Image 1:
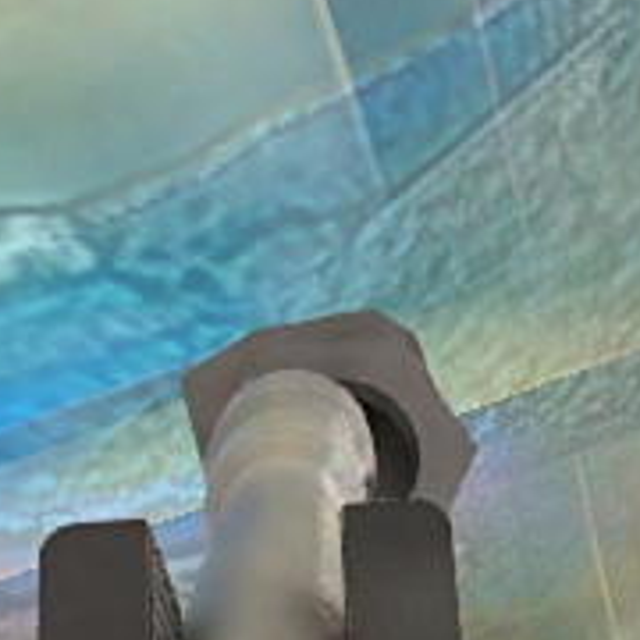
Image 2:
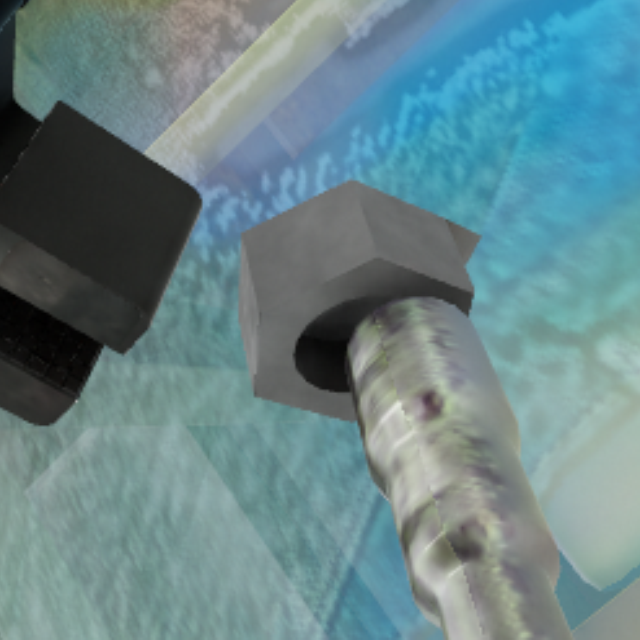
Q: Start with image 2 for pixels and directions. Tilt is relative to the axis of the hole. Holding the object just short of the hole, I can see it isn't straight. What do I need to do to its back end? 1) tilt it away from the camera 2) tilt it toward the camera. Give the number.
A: 1
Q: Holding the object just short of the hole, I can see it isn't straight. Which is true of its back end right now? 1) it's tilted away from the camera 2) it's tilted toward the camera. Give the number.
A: 2
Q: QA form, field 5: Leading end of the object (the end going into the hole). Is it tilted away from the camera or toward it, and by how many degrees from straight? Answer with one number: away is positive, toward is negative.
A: 18°
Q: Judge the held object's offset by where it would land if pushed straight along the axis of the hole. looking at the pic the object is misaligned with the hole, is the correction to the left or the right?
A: to the left
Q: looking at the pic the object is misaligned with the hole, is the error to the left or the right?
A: to the right
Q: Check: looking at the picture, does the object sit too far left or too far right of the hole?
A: Too far right
